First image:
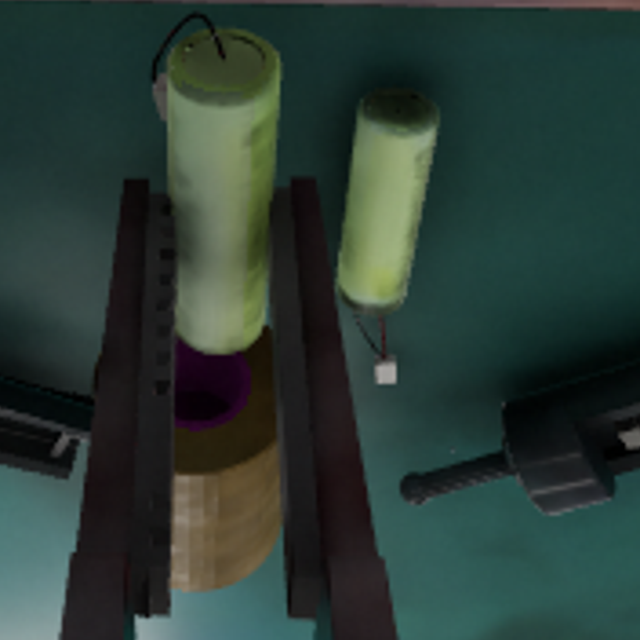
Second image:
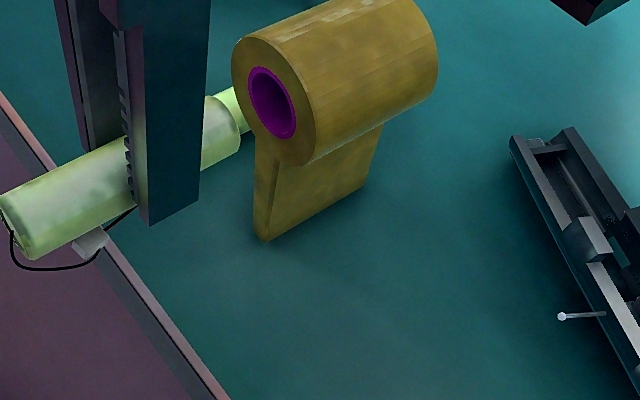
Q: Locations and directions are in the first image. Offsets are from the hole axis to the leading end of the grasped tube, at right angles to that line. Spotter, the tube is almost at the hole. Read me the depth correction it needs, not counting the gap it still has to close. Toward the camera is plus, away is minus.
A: +3.6 mm
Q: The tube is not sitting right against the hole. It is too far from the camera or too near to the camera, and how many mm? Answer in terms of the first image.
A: Too far from the camera, by 3.6 mm.
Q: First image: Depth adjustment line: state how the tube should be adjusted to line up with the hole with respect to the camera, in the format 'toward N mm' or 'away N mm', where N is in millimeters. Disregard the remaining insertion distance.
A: toward 3.6 mm
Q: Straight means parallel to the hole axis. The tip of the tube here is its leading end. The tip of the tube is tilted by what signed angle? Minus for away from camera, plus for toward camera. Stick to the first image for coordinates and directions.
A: +2°
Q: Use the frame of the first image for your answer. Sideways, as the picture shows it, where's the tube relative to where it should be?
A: Too far right
